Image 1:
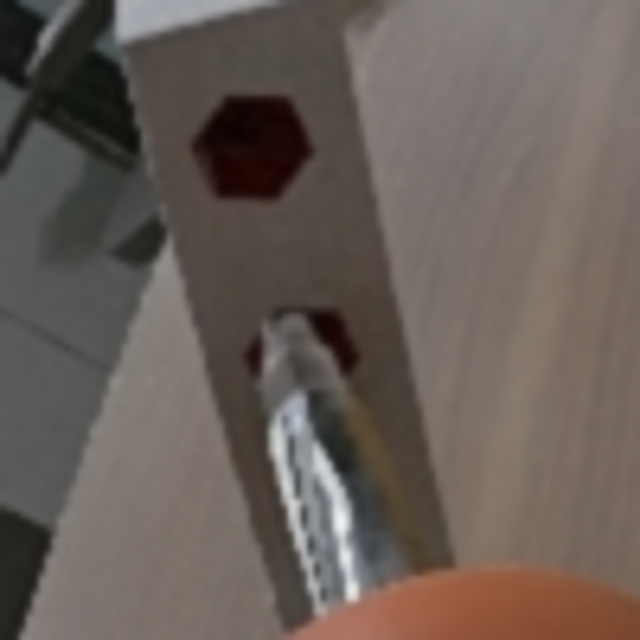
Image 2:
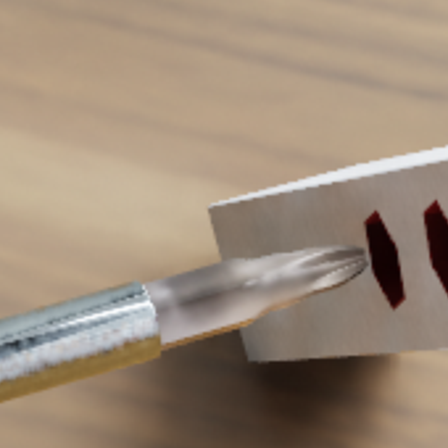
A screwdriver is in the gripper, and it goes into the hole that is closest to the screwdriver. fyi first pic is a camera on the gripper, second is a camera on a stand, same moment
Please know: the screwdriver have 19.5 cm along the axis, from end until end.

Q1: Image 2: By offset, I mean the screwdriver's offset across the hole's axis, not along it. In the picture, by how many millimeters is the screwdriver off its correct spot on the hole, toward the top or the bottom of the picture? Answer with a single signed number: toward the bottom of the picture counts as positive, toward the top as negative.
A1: -1 mm
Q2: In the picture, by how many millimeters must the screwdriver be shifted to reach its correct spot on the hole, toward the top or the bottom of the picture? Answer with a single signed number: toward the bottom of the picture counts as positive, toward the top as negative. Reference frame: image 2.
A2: +1 mm
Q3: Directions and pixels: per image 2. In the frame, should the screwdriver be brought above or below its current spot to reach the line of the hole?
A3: Below
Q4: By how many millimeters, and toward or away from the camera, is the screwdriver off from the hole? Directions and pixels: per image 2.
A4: 5 mm toward the camera.
